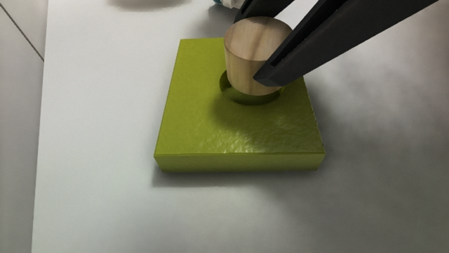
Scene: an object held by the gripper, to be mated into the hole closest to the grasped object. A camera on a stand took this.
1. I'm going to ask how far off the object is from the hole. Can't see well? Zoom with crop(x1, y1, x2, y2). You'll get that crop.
crop(190, 10, 330, 150)
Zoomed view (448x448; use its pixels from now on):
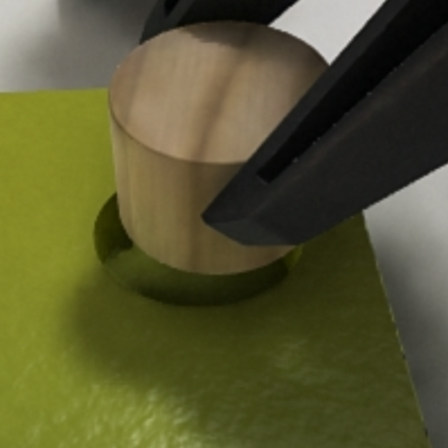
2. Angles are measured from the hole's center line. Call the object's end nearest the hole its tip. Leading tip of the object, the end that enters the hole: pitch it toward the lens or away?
Toward the lens
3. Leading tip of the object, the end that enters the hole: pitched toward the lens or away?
Away
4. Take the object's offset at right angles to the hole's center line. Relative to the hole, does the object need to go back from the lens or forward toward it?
Back from the lens, 3 mm.
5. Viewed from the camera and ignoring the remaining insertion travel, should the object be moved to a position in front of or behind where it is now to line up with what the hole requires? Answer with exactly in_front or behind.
behind
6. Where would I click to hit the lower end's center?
(215, 201)
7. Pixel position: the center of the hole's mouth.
(197, 230)
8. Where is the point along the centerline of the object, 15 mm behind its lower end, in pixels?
(219, 125)
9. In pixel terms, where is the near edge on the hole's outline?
(191, 307)
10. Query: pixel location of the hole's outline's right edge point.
(303, 235)
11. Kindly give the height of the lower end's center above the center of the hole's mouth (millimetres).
9
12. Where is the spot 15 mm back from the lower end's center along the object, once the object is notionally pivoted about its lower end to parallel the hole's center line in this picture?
(221, 119)
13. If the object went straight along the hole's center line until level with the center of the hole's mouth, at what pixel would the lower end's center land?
(212, 244)
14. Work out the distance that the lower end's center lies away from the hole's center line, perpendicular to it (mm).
4
